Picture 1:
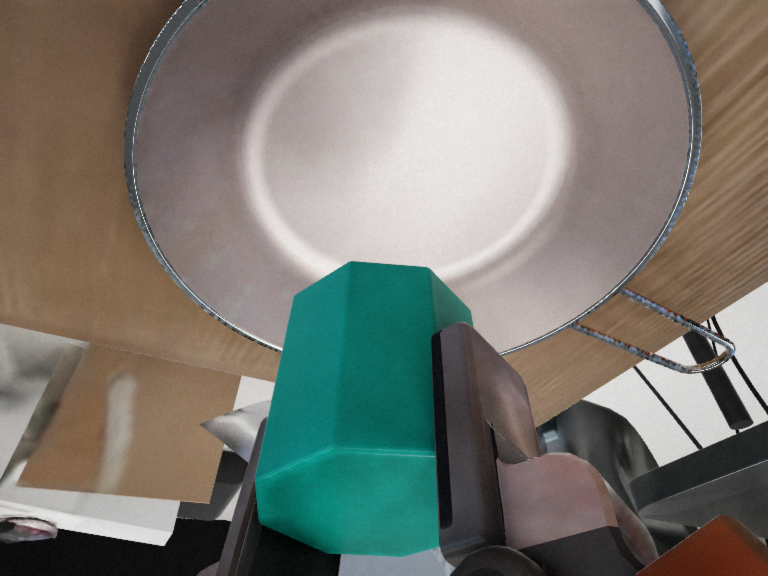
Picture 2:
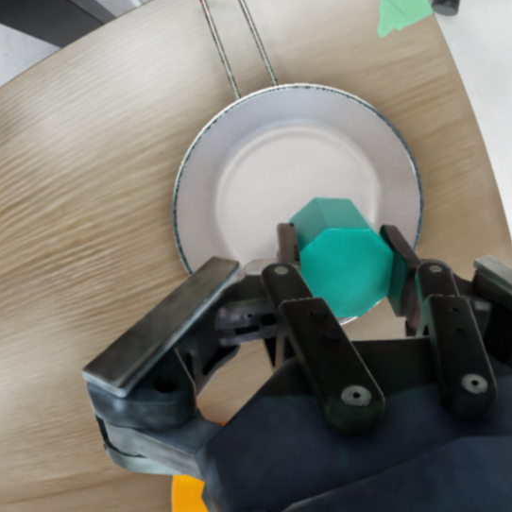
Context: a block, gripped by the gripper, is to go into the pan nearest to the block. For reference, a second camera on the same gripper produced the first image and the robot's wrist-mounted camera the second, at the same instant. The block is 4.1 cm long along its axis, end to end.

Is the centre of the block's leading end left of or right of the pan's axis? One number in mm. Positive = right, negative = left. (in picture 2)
8.1
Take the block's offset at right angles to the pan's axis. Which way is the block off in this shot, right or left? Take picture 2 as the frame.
It's off to the right.
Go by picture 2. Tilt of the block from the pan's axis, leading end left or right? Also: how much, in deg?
3 degrees right
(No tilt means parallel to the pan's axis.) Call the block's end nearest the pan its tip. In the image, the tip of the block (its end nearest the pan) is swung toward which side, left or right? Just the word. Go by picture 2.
right
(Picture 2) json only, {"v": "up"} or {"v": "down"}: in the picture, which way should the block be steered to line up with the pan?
{"v": "up"}
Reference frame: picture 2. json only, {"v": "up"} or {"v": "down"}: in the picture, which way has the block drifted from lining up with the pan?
{"v": "down"}
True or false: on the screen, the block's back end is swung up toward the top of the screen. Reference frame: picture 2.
False
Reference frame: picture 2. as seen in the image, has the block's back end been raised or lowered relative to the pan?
it's been lowered.
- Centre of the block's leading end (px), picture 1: (379, 327)
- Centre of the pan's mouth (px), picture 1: (409, 231)
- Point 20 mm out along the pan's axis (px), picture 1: (415, 289)
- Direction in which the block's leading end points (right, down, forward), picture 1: [0.01, -0.66, 0.75]
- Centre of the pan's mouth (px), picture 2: (303, 216)
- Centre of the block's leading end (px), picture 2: (329, 236)
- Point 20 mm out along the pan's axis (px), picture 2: (308, 224)
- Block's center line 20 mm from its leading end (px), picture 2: (336, 253)
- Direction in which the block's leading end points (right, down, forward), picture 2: [0.02, -0.26, 0.97]
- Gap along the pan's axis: 28.9 mm
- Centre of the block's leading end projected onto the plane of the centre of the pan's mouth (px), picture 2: (318, 222)
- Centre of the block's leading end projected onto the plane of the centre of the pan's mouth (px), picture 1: (376, 238)
